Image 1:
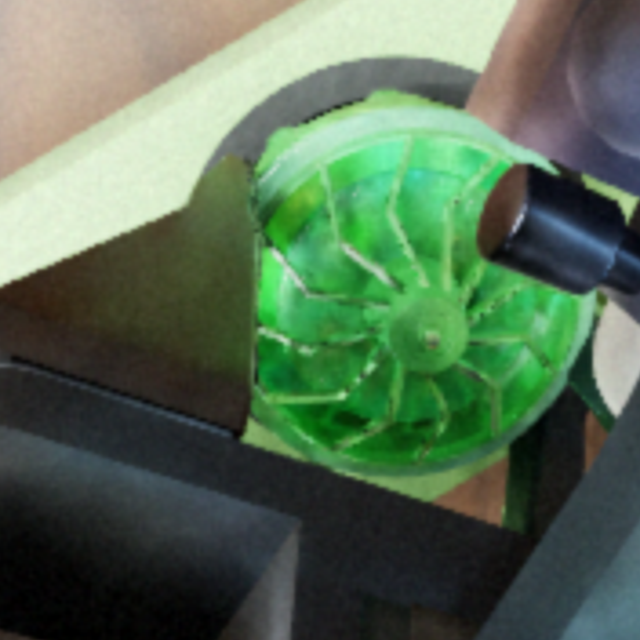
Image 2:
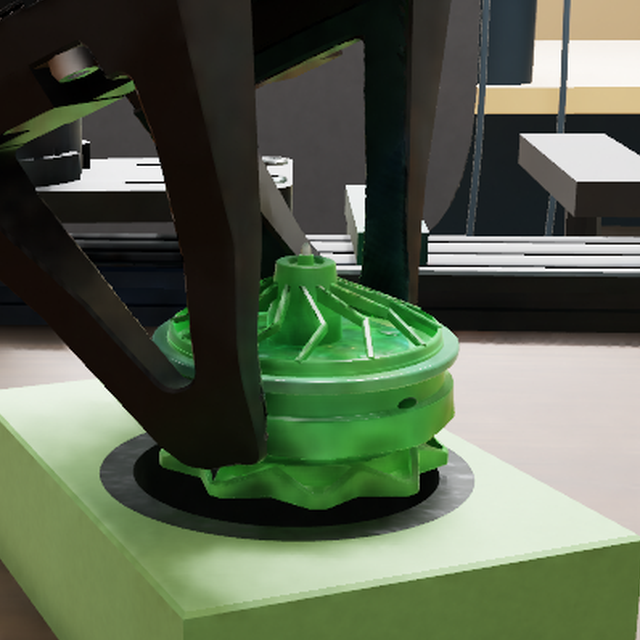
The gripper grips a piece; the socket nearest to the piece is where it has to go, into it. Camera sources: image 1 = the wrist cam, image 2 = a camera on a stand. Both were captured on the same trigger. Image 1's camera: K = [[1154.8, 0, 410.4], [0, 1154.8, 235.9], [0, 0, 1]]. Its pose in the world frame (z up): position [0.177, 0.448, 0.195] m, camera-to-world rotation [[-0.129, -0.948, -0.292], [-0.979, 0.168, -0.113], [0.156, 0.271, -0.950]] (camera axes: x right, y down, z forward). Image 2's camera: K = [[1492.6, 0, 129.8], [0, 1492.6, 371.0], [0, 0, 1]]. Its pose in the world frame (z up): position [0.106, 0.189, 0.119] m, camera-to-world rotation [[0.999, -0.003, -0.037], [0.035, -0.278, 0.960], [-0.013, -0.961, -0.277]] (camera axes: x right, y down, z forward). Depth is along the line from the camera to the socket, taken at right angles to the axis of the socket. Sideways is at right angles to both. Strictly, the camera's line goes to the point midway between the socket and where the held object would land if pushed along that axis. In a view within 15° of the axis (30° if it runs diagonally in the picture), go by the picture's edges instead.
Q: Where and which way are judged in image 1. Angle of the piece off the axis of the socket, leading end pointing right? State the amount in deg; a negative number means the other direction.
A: -1
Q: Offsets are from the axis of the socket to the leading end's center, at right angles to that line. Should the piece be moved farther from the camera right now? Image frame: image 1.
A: Yes
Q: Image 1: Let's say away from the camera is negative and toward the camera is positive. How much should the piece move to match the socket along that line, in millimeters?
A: -3 mm
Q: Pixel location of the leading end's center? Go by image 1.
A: (385, 255)
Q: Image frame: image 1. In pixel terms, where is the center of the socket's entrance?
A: (392, 268)
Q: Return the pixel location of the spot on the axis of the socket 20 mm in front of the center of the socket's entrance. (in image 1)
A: (413, 312)
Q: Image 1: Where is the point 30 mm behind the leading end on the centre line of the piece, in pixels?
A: (423, 323)
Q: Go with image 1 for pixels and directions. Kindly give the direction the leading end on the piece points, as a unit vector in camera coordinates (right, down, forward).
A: [-0.17, -0.27, 0.95]
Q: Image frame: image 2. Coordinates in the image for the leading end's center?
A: (301, 456)
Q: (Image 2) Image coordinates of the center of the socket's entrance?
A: (284, 469)
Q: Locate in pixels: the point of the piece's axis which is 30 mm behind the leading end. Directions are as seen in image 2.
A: (305, 286)
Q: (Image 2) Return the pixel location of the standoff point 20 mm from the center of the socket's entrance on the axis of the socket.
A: (286, 357)
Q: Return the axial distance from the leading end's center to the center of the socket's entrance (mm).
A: 2 mm
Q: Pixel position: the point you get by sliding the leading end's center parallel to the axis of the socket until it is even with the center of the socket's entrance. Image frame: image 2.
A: (301, 467)
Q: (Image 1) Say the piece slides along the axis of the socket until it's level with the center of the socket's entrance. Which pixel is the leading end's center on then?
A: (383, 251)
